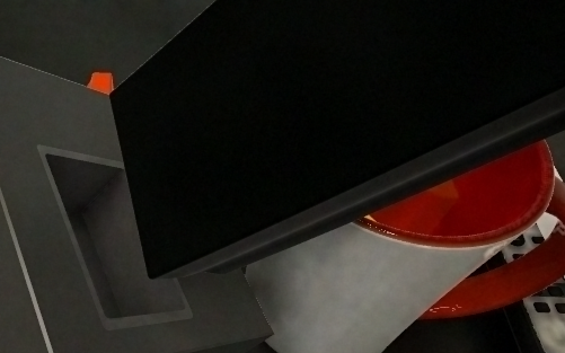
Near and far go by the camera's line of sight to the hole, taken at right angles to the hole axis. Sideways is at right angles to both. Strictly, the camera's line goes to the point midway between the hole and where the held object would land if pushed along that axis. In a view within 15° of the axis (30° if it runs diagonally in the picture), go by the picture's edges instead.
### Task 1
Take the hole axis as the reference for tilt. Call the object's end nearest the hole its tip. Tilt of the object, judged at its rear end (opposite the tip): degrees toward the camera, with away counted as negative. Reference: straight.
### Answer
12°
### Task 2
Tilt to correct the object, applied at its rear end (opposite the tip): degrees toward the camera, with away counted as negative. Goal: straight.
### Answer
-12°
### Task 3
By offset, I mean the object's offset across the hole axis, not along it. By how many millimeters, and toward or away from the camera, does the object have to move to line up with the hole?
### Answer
3.2 mm toward the camera.
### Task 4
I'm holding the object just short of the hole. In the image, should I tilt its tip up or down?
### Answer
Down
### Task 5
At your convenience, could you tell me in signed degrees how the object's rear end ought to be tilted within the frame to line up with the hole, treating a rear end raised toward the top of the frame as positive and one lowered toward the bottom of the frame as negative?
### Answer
+9°
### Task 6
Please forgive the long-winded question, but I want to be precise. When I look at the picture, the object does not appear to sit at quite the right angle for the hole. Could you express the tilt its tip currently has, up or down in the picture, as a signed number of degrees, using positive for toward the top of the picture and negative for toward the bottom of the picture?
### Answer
+9°
